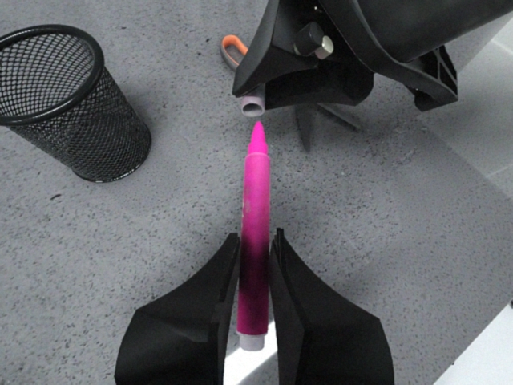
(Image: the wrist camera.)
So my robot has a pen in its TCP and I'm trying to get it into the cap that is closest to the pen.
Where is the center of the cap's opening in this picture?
[252, 109]
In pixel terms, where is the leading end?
[258, 121]
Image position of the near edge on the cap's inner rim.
[252, 103]
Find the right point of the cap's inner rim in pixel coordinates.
[262, 110]
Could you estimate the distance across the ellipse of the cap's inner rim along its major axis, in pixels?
19 px
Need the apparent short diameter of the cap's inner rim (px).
13 px
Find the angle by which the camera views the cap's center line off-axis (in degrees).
52°
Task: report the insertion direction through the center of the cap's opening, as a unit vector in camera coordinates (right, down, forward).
[0.03, -0.94, 0.33]
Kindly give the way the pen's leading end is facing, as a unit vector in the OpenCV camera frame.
[0.03, -0.95, 0.31]
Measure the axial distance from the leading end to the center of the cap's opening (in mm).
9.5 mm
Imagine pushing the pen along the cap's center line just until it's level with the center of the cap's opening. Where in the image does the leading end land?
[259, 109]
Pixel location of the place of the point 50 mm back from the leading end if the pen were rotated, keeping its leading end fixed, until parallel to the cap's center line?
[256, 197]
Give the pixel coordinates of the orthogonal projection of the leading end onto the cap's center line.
[252, 122]
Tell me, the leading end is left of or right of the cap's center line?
Right
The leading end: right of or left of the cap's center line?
Right
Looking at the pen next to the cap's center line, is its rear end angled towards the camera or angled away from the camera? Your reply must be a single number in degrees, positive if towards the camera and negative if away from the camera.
-1
